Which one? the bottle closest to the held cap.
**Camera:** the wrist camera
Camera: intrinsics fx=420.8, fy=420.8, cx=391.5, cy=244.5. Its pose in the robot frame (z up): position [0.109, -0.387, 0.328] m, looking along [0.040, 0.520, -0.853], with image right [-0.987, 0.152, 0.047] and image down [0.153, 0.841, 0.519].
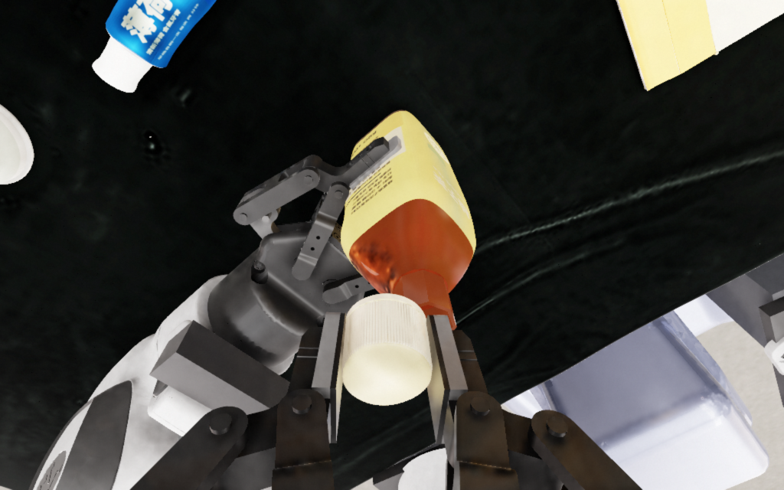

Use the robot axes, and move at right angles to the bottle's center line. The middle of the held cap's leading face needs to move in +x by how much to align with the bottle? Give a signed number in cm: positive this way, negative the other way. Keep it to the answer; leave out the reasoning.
-1.46
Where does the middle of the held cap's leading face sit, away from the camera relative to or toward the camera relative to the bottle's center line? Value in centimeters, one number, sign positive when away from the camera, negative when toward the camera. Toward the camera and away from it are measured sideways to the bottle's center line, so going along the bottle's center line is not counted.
-0.66
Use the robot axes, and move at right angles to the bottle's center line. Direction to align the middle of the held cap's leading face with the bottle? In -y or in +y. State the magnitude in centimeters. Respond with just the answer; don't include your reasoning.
+y, 0.74 cm
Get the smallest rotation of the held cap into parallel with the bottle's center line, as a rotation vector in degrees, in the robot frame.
[-1, -1, 0]
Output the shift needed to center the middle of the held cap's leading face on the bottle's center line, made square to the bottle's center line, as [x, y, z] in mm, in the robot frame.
[-14.6, 7.4, 0.0]
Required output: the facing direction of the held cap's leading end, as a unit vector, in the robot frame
[-0.02, 0.01, -1.00]
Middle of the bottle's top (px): [425, 326]
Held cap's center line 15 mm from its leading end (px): [387, 353]
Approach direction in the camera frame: [-0.05, -0.52, 0.85]
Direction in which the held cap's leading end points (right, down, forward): [-0.03, -0.51, 0.86]
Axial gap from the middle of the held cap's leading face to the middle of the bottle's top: 0.38 cm
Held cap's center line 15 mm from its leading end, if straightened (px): [387, 354]
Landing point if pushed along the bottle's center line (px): [385, 317]
